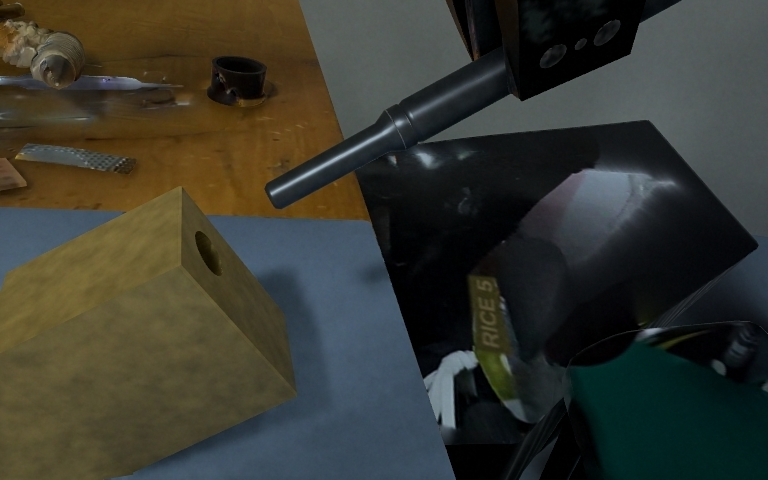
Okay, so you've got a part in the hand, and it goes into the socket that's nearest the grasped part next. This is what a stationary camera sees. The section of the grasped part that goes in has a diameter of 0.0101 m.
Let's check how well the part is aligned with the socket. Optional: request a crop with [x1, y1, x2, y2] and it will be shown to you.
[40, 0, 420, 380]
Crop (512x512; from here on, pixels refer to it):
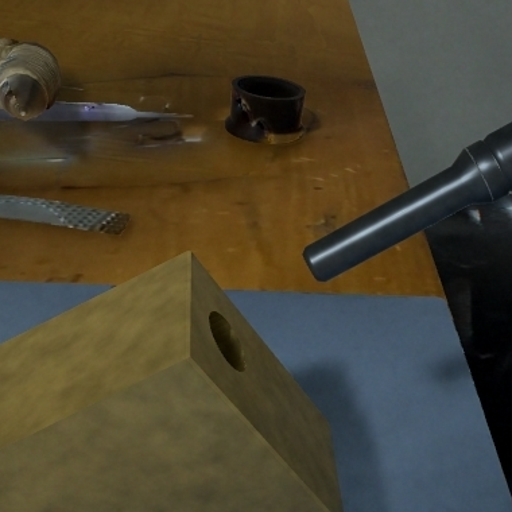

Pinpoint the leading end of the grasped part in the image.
(310, 267)

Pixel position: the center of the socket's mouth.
(227, 341)

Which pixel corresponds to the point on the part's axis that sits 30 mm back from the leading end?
(472, 179)

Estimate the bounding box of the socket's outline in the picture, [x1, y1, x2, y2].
[208, 311, 246, 371]

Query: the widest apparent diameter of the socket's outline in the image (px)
68 px

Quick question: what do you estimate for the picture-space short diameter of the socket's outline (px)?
22 px

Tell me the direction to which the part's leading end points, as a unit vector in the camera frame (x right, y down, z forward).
[-0.88, 0.48, -0.02]

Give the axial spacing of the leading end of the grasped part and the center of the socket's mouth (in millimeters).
17 mm

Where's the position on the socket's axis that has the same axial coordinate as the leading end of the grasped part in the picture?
(321, 295)

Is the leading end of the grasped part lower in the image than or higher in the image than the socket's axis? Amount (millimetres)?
higher, 5 mm

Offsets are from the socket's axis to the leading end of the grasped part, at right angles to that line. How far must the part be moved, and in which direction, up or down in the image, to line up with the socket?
5 mm down

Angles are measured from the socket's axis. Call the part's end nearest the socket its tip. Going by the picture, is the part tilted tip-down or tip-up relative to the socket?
tip-down

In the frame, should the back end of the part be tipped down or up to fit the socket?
down

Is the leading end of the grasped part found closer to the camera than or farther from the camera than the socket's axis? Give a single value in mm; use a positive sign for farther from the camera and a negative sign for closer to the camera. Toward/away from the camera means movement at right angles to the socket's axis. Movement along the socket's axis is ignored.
+2

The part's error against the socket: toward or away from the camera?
Away

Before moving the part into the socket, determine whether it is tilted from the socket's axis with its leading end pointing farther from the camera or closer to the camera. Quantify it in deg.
closer, 6 degrees

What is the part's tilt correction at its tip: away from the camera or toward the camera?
The tip needs 6° away from the camera.
